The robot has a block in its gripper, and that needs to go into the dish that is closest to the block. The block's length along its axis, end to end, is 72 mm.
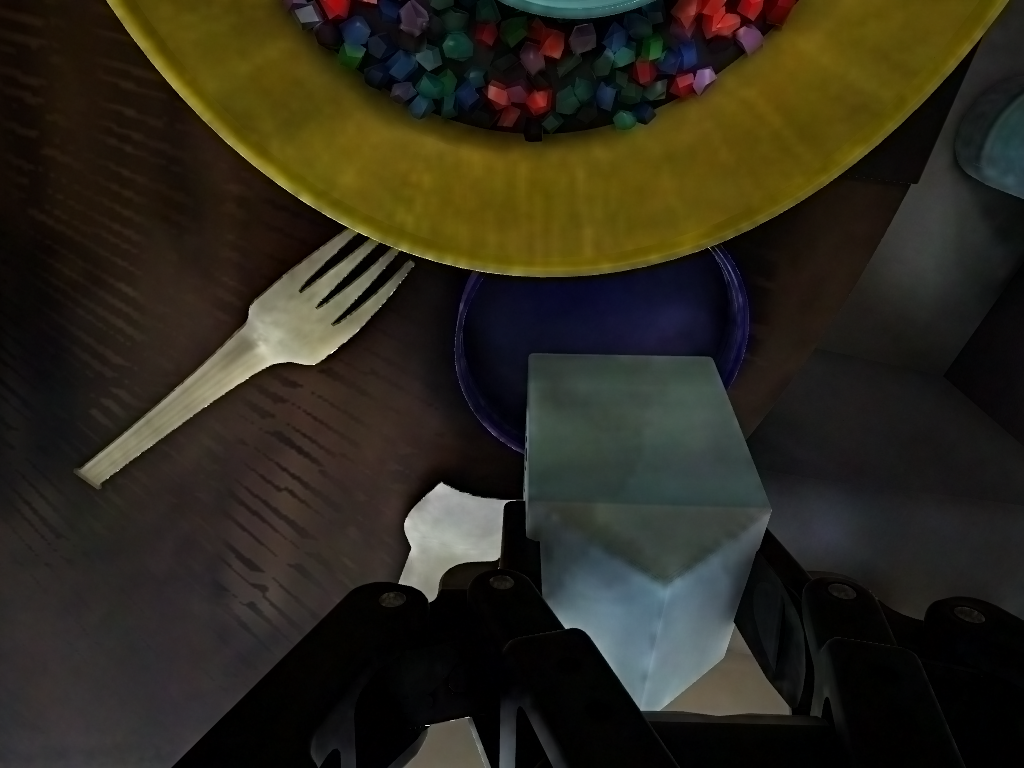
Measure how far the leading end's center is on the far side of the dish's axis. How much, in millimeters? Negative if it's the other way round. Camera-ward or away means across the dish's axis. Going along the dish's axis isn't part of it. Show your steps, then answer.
Leading end at (610, 428), dish at (602, 350)
Gap along the axis ≈ 29.0 mm
Pushed straight in, it lands at (594, 375)
Its miss has a component of 22.1 px away from the camera
Scale that way ≈ 2.73 px/mm
Offset = 22.1 / 2.73 = 8.1 mm
Answer: 8.1
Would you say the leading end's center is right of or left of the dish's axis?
Left
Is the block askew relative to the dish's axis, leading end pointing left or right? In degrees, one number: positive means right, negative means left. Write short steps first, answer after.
Leading end at (610, 428)
50 mm back along its center line: (627, 570)
If it were straight, that would be at (649, 559)
The difference has a component of 24.9 px left
At about 4.57 px/mm, that's 24.9 / 4.57 = 5.4 mm
Its back end leans asin(5.4 / 50) = 6° that way, so its leading end points right
Answer: 6
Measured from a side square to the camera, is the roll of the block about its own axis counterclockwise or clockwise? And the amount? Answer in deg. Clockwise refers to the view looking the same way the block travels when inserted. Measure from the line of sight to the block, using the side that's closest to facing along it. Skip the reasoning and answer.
Clockwise, 11°
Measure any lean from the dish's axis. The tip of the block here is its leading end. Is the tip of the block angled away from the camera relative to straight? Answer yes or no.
no
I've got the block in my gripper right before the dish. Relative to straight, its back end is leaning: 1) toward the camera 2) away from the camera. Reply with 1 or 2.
2
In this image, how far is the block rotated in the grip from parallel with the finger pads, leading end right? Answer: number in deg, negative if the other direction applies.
2
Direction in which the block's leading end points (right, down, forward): [0.04, -0.58, 0.81]
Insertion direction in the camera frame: [-0.05, -0.52, 0.85]
